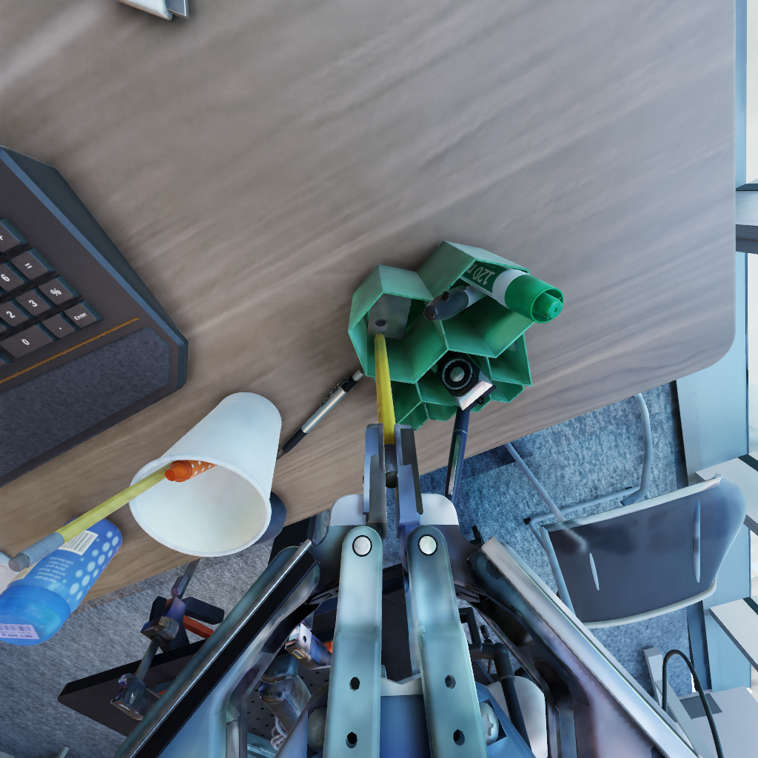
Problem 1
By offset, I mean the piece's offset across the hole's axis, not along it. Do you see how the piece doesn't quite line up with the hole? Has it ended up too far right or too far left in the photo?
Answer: It's ended up too far left.

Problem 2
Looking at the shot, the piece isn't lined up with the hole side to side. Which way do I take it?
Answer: Right

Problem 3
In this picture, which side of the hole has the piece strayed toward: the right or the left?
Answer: It has strayed toward the left.

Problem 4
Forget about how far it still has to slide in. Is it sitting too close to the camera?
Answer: No

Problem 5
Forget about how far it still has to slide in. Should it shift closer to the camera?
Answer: Yes
